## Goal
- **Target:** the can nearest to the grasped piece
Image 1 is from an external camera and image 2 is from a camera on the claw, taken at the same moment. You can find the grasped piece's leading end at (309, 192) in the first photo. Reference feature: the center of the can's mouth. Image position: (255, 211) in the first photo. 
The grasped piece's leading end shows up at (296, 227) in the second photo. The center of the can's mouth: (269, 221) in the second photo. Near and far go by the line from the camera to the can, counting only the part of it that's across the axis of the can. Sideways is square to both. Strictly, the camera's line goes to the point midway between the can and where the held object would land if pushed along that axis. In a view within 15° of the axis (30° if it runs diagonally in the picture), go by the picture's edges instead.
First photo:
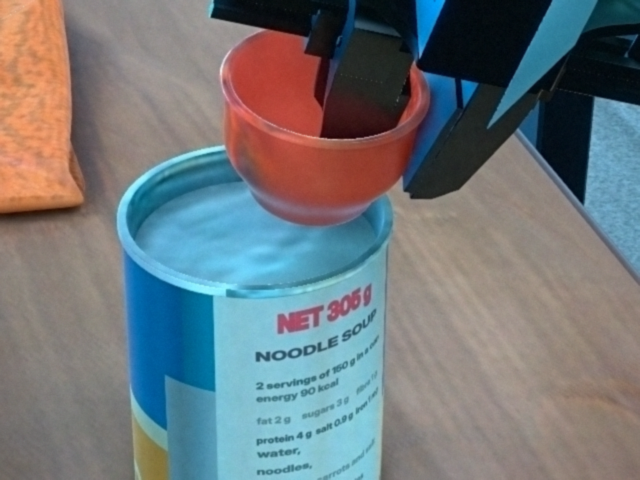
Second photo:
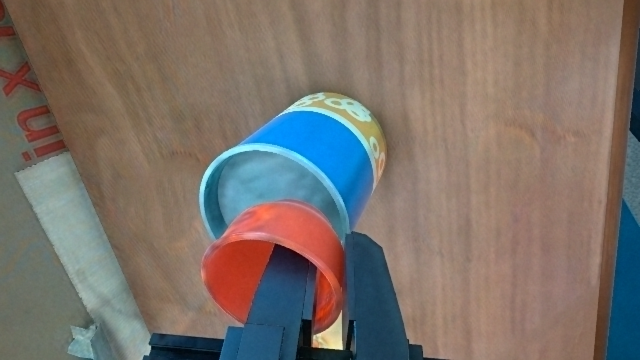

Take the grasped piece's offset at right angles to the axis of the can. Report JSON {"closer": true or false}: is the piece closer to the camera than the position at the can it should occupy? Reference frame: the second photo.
{"closer": true}
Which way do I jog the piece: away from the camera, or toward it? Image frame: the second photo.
away
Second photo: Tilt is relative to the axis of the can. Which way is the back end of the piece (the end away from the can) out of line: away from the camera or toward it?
Away from the camera
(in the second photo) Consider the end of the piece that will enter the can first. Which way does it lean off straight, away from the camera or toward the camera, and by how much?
Toward the camera, 3°
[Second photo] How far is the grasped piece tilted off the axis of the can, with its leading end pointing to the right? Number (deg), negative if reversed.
-8
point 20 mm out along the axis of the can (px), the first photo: (254, 136)
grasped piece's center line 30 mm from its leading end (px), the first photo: (324, 87)
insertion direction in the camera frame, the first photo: [-0.01, 0.84, 0.54]
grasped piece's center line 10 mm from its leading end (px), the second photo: (289, 245)
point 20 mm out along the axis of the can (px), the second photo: (245, 249)
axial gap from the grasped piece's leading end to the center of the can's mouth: 3.2 mm
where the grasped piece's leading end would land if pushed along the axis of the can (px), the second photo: (300, 223)
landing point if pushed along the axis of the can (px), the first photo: (309, 204)
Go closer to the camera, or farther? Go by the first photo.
Closer.
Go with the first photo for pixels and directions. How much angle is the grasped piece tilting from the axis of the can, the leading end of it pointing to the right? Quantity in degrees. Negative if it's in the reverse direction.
-6
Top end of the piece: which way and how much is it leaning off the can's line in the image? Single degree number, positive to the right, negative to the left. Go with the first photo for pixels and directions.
6°
